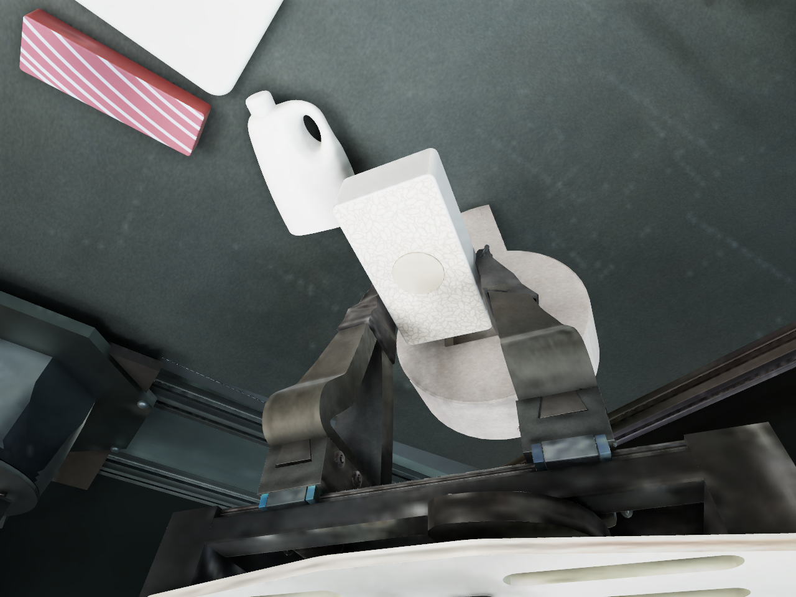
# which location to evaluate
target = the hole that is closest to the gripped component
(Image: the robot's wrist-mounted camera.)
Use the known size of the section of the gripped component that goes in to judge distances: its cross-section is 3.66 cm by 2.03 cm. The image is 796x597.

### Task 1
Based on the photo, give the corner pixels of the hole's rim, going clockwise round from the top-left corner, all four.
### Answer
(443, 309), (526, 288), (534, 327), (444, 347)
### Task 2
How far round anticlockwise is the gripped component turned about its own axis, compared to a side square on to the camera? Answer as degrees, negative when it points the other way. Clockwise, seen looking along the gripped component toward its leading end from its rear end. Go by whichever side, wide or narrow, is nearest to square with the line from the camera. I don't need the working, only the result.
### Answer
-18
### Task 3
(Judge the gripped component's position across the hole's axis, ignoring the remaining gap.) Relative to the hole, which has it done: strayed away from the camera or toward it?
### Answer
toward
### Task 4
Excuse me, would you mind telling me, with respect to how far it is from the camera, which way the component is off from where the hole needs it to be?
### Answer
Too near the camera
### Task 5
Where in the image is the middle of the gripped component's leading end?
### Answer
(450, 321)
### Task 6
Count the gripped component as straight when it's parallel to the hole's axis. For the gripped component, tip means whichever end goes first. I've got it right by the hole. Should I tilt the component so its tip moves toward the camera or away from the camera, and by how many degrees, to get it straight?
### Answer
Tip away from the camera, 5°
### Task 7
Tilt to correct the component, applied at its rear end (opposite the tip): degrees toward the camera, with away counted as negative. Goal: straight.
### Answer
5°
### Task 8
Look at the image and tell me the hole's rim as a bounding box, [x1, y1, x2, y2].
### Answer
[443, 288, 534, 347]
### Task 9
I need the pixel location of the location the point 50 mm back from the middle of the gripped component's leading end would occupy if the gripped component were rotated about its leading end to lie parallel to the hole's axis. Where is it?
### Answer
(404, 231)
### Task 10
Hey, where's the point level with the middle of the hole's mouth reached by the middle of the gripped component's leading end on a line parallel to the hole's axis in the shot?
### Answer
(458, 337)
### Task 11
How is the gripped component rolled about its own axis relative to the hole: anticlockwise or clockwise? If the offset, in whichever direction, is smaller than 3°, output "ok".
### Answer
ok
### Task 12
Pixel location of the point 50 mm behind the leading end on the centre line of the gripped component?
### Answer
(406, 224)
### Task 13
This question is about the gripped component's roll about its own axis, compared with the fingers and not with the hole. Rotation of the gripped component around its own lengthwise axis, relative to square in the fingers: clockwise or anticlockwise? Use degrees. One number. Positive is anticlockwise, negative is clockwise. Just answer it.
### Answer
-2
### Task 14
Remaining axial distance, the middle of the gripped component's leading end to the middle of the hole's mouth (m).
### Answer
0.0116 m
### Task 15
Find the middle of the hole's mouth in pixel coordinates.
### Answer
(486, 317)
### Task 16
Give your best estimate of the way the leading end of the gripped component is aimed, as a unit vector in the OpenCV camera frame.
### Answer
[0.38, 0.72, 0.58]
